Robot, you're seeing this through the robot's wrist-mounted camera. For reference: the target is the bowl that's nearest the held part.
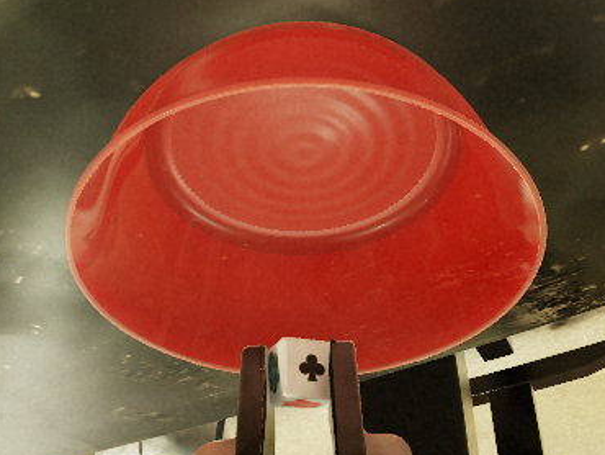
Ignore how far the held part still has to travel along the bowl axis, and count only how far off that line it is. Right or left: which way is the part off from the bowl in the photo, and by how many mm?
Left, 1.6 mm
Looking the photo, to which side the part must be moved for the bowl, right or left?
Right
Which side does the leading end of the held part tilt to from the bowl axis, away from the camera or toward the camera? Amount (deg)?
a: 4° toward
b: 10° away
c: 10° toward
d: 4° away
c
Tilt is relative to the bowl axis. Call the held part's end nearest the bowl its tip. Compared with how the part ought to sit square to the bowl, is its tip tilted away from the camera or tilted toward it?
Toward it
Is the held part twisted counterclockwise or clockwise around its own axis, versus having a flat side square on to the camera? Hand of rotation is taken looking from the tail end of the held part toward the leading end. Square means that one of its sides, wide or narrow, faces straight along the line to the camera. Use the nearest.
Clockwise
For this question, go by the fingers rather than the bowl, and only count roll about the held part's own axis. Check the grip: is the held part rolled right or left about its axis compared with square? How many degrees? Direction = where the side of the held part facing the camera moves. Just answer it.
Right, 24°
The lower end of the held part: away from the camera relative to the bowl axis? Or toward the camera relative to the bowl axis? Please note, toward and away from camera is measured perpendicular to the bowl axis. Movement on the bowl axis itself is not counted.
Away
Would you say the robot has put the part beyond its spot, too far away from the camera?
Yes
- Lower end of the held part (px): (300, 346)
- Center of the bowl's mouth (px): (305, 283)
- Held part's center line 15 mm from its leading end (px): (300, 400)
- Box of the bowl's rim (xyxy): [70, 89, 539, 376]
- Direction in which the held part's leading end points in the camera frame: [0.00, -0.96, 0.28]
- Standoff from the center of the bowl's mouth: 7.4 mm
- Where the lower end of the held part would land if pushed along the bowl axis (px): (299, 322)
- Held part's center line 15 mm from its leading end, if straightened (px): (300, 398)
